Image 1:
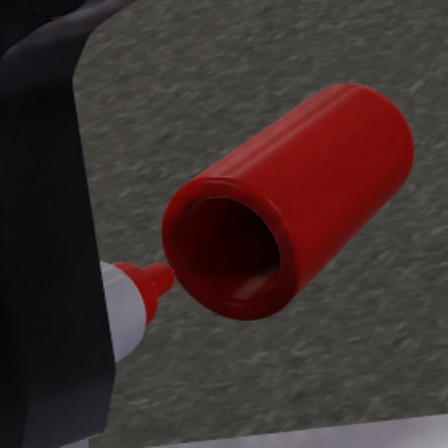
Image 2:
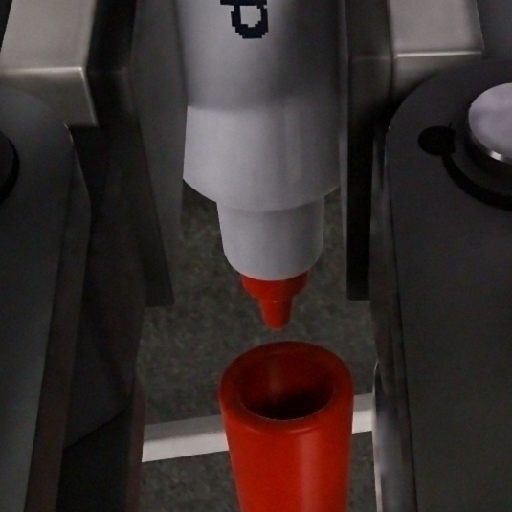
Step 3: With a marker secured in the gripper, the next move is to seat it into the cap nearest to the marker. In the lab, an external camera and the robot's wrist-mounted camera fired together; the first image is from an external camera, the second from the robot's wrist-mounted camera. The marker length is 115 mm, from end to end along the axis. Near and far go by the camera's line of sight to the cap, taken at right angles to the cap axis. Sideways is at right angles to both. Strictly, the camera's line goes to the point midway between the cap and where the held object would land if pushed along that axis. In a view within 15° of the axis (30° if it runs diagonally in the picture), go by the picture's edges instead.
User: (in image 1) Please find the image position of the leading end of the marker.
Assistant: (173, 270)

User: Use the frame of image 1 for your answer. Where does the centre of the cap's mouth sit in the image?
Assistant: (227, 252)

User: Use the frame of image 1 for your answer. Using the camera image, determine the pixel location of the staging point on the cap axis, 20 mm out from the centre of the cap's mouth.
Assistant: (127, 337)

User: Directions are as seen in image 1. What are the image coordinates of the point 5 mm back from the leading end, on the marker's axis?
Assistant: (145, 285)

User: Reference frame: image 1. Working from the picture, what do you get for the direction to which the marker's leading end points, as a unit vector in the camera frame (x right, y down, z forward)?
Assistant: [0.61, -0.33, 0.72]

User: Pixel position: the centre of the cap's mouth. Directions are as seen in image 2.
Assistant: (285, 381)

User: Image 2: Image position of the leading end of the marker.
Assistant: (278, 330)

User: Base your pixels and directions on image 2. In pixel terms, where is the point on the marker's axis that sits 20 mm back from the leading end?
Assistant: (270, 189)

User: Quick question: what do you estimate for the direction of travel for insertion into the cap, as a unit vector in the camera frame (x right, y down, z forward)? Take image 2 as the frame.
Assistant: [0.06, 0.80, 0.60]

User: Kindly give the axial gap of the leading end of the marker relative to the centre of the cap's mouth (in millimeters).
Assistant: 10.0

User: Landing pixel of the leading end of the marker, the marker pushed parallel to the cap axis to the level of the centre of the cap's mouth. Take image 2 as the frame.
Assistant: (283, 397)

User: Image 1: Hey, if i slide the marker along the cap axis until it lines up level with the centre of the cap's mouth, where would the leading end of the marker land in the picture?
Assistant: (222, 228)

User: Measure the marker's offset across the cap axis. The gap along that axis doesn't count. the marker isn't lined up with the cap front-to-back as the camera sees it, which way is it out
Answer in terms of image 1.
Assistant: forward, toward the camera

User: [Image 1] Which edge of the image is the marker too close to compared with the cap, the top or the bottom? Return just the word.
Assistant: top

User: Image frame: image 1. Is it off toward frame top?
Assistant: Yes

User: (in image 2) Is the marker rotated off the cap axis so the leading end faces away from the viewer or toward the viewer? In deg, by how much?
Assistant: 7 degrees away
